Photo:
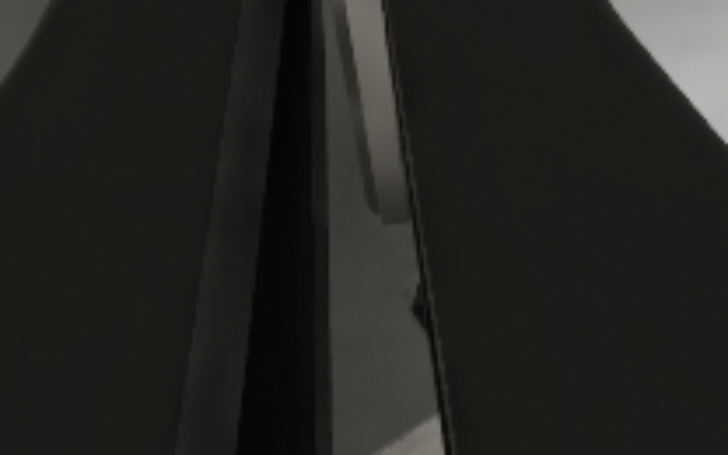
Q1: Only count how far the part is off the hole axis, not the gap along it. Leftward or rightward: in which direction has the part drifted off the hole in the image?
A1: Leftward
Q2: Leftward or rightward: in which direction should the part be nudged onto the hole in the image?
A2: Rightward
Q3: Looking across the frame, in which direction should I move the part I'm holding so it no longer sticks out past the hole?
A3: To the right.
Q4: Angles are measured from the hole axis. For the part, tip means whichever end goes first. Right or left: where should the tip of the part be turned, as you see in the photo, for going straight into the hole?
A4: left
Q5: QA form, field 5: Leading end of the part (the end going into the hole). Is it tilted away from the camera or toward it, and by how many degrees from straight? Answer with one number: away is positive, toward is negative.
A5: 9°
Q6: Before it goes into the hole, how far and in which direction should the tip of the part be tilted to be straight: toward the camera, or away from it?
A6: 9° toward the camera
